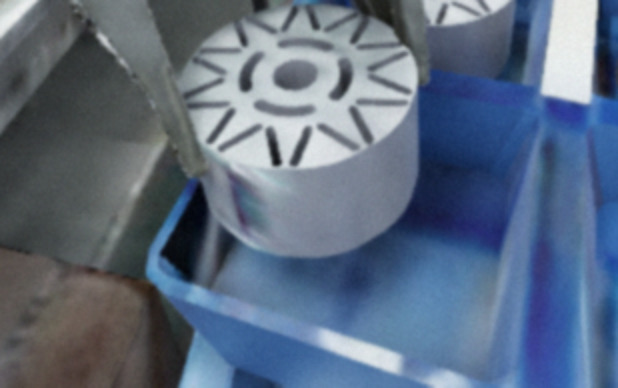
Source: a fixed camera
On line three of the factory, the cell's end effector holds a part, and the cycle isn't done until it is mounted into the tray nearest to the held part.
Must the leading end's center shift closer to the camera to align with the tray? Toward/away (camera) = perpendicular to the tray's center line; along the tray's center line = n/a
yes
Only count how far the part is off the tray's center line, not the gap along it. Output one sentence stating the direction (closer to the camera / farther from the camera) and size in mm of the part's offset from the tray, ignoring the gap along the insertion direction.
The part is 9 mm farther from the camera.
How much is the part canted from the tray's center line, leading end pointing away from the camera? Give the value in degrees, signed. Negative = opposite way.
0
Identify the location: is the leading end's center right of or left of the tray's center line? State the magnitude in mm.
left, 17 mm
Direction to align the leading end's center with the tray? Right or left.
right
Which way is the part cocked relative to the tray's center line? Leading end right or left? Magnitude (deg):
right, 1 degree
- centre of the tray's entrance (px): (360, 185)
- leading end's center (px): (308, 161)
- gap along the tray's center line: 3 mm
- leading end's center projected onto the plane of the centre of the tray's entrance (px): (309, 166)
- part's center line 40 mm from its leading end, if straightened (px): (297, 76)
